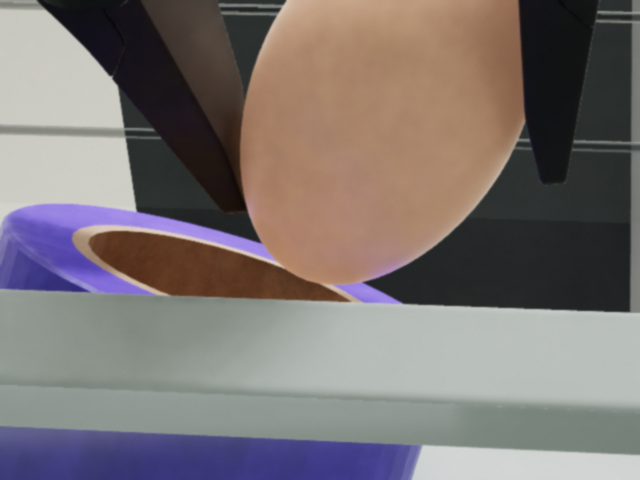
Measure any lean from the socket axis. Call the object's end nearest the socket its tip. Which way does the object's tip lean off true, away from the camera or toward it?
Toward
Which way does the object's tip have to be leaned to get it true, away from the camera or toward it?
Away
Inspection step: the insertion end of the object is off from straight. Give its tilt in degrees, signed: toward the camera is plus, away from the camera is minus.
8°
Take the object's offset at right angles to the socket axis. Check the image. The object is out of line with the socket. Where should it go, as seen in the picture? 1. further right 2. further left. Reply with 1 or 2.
2
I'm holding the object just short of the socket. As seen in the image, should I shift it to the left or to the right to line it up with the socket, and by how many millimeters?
To the left, 10.0 mm
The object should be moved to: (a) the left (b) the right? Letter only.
a
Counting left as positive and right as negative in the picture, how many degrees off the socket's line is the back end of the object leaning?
-10°
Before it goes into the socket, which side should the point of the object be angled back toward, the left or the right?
It should be angled back toward the right.
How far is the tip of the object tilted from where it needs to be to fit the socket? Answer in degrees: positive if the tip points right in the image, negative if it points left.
-10°
